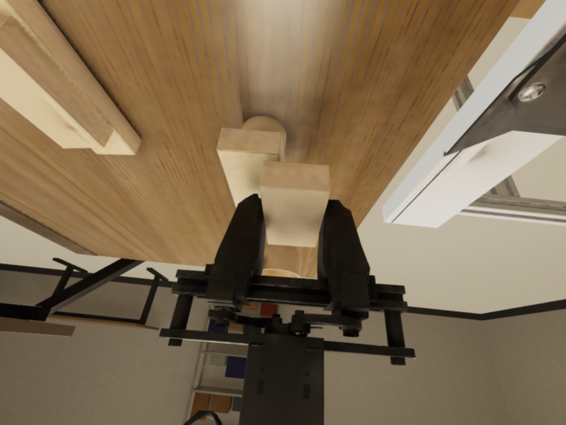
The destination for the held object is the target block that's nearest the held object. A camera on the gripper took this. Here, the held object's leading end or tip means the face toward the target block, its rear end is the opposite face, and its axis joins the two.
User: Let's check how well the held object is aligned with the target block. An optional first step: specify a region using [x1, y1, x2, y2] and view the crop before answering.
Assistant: [150, 50, 430, 330]
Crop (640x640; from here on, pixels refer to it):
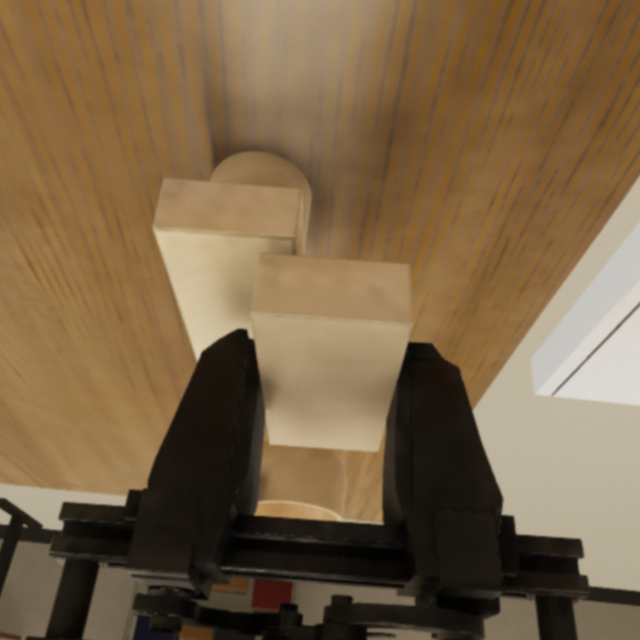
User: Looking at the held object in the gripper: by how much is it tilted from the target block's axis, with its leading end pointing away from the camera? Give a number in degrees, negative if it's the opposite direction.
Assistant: 1
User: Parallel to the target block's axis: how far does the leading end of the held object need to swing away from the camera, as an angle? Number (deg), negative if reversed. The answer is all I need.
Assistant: -1
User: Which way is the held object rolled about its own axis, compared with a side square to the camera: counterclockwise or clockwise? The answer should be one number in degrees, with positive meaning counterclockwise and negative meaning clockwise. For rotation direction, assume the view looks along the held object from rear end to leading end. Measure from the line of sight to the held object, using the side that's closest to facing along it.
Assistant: 0
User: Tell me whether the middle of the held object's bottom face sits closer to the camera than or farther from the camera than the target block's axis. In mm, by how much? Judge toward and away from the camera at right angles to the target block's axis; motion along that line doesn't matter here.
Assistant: Closer, 4.1 mm
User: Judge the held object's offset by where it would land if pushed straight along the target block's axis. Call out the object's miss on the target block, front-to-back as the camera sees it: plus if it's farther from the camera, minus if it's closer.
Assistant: -4.1 mm
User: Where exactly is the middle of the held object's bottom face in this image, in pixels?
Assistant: (329, 343)
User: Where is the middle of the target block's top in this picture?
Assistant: (239, 317)
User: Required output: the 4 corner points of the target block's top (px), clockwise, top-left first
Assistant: (146, 226), (298, 235), (303, 381), (199, 373)
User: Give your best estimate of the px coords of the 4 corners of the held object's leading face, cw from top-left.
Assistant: (258, 252), (412, 260), (377, 405), (274, 399)
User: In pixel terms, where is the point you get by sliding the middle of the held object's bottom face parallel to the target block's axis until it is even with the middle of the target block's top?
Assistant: (331, 320)
